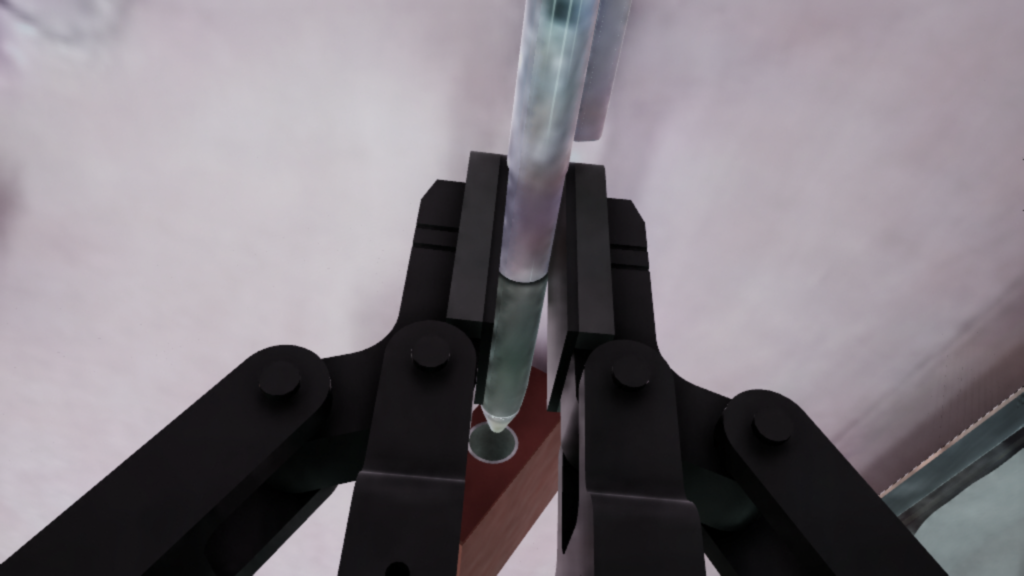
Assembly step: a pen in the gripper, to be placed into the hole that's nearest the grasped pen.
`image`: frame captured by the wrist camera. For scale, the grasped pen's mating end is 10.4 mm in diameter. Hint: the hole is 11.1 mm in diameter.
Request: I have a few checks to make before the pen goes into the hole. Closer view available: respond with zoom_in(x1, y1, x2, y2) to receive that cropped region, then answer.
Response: zoom_in(350, 270, 590, 510)
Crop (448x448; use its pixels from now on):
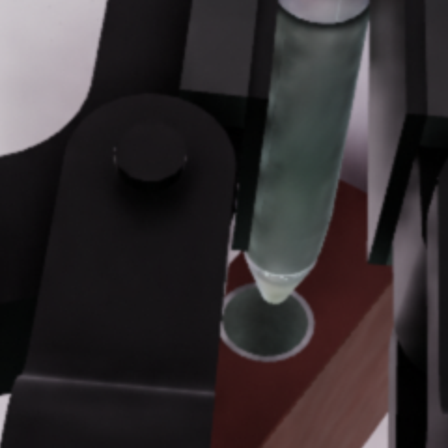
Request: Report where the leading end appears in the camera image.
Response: (274, 294)
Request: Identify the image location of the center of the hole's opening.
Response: (265, 320)
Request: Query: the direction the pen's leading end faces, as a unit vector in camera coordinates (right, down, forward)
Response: [-0.10, 0.69, 0.72]
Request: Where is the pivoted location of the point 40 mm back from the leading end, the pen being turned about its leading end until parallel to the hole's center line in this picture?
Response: (302, 57)
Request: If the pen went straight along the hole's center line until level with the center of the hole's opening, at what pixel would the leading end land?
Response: (269, 337)
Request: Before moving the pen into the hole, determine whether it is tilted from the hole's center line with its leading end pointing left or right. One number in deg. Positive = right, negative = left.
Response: -1.0
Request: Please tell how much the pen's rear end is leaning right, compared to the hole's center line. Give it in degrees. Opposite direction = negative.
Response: 1.0
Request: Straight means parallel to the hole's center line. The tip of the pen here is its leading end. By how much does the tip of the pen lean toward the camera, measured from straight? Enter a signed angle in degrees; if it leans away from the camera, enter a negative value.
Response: -4.4°
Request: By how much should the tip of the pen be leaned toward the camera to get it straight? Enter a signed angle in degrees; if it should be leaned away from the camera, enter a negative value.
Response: 4.4°
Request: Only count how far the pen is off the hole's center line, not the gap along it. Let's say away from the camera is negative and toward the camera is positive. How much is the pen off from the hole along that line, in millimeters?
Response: +2.5 mm
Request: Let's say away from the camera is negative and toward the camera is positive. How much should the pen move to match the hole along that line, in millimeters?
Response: -2.5 mm
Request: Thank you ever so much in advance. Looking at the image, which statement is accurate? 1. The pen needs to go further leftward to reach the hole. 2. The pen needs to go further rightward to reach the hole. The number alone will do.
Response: 1
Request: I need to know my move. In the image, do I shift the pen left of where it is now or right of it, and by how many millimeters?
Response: Left of it, 0.7 mm
